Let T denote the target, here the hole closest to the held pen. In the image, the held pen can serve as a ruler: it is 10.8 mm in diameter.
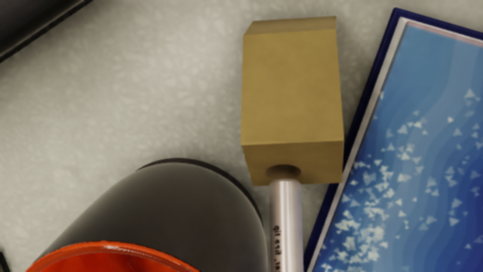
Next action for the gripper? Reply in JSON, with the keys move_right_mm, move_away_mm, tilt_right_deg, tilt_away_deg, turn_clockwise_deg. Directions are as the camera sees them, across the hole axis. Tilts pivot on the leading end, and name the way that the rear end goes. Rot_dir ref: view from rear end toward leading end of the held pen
{"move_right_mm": -0.4, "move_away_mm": -0.3, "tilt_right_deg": 0, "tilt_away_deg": -10, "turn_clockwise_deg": 0}
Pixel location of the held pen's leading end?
(284, 181)
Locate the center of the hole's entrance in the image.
(283, 172)
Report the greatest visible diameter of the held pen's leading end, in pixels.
31 px
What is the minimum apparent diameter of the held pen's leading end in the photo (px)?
8 px
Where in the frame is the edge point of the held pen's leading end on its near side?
(284, 177)
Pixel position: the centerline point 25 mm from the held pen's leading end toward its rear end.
(286, 255)
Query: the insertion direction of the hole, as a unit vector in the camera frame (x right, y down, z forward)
[0.02, -0.87, 0.48]
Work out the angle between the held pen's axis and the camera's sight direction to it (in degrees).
76°
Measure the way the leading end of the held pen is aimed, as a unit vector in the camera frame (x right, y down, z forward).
[0.00, -0.95, 0.32]
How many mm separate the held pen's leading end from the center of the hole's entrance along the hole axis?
3.4 mm
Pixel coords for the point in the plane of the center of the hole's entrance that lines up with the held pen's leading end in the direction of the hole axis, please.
(284, 172)
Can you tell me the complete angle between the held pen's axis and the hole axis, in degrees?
10°
